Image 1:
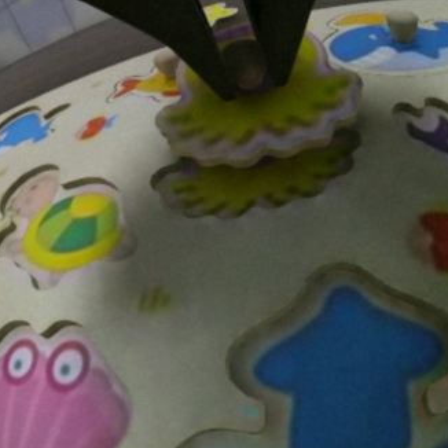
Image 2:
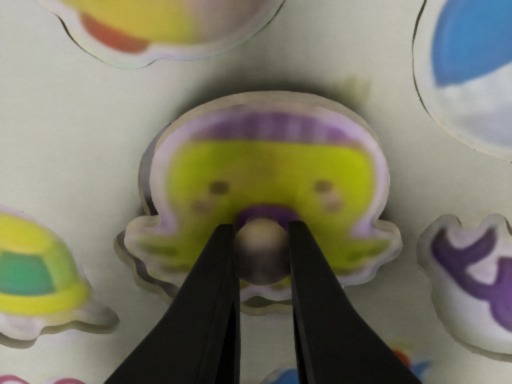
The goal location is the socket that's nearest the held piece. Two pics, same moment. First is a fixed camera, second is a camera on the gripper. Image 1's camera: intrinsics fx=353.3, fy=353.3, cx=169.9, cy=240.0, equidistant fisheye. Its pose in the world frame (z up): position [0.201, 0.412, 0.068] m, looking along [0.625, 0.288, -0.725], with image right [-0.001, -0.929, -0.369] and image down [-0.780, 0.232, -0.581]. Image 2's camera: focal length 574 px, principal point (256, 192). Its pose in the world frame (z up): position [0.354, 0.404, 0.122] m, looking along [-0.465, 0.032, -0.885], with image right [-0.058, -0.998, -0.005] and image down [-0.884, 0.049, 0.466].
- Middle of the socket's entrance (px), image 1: (251, 144)
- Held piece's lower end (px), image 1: (255, 89)
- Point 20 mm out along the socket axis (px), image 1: (233, 85)
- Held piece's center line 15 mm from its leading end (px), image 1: (244, 49)
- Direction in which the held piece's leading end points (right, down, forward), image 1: [0.36, 0.36, 0.86]
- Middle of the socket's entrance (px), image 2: (242, 228)
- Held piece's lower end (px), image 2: (265, 213)
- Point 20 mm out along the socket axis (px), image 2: (239, 279)
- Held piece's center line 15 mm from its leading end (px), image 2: (267, 268)
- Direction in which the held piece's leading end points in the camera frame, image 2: [-0.01, -0.68, 0.73]
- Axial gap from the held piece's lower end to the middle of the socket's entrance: 11.3 mm
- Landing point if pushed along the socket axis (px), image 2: (265, 188)
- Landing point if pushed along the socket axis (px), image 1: (263, 119)

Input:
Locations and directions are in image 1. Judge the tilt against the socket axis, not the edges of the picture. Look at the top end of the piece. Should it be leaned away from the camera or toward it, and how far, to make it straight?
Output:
Away from the camera, 15 degrees

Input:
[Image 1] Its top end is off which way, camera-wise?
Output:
Toward the camera.

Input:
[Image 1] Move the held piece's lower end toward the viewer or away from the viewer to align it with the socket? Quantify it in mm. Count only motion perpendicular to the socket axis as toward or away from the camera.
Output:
Toward, 10.6 mm

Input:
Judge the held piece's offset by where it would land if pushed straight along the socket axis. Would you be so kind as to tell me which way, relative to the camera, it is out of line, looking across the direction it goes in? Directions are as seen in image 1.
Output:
Away from the camera

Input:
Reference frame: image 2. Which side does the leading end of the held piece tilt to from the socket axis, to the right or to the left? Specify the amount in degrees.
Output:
Left, 1°
